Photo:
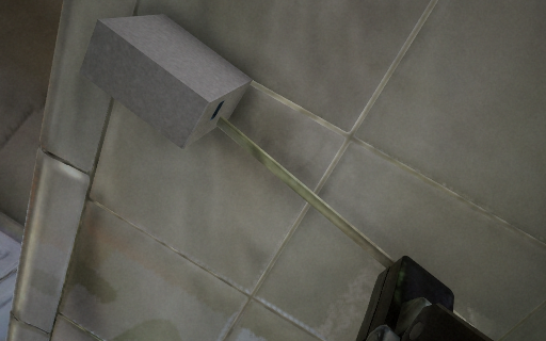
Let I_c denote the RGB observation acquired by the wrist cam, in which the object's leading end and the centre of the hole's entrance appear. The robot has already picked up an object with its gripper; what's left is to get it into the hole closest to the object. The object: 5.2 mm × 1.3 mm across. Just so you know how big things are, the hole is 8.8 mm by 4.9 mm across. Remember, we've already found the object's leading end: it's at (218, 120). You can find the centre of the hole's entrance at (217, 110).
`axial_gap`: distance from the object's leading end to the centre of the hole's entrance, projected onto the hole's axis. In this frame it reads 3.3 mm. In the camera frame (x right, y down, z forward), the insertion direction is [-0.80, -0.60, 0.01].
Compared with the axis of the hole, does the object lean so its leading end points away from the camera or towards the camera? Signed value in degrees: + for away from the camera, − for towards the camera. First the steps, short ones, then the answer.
If it were straight, the object would be seen about 79° from end-on
It's seen about 74° from end-on
Its rear end leans 79 - 74 = 5° towards the camera, so its leading end points away from the camera
So: +5

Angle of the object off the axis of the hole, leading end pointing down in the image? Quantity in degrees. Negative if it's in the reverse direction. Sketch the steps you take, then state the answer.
Leading end at (218, 120)
50 mm back along its center line: (318, 204)
If it were straight, that would be at (322, 197)
The difference has a component of 7.3 px down in the image
At about 2.63 px/mm, that's 7.3 / 2.63 = 2.8 mm
Its rear end leans asin(2.8 / 50) = 3° that way, so its leading end points up in the image
So: -3
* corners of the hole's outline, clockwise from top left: (219, 103), (224, 100), (214, 117), (209, 120)
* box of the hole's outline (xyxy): [209, 100, 224, 120]
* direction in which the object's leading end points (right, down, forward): [-0.76, -0.64, 0.10]
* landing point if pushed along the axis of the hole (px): (211, 115)
